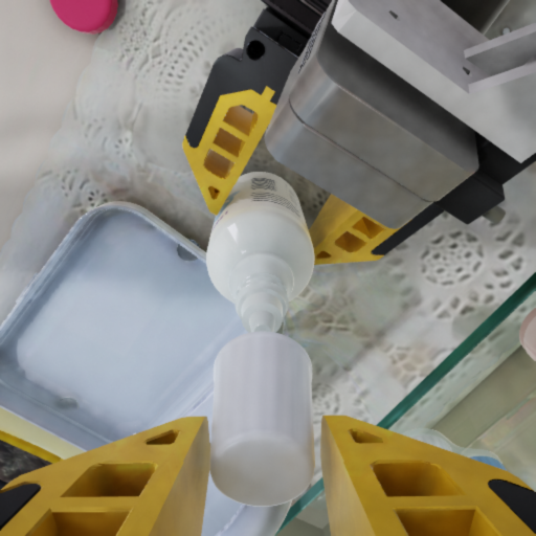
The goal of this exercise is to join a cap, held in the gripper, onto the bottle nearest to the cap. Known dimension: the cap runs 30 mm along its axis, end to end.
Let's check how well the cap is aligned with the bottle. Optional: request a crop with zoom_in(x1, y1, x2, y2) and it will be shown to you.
zoom_in(200, 270, 410, 480)
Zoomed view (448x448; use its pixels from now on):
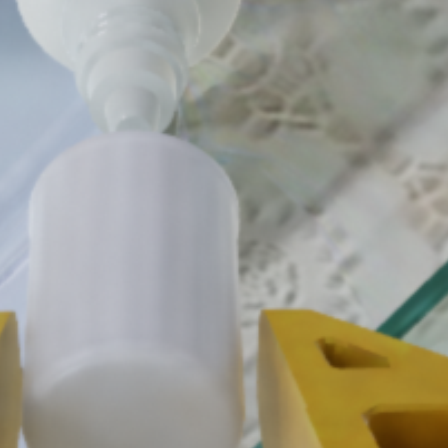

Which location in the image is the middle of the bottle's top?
(133, 131)

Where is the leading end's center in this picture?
(133, 215)

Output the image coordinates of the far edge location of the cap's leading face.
(134, 295)

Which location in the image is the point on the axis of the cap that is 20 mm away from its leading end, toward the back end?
(133, 346)

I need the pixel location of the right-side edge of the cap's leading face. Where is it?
(238, 214)

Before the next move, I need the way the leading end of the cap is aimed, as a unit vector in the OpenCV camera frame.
[-0.01, -0.43, 0.90]

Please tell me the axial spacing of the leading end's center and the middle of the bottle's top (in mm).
22

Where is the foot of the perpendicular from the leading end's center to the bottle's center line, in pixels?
(133, 234)

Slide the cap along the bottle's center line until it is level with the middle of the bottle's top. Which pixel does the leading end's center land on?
(133, 113)

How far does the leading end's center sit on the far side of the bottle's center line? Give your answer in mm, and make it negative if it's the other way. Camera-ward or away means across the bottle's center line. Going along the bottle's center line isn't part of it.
-3
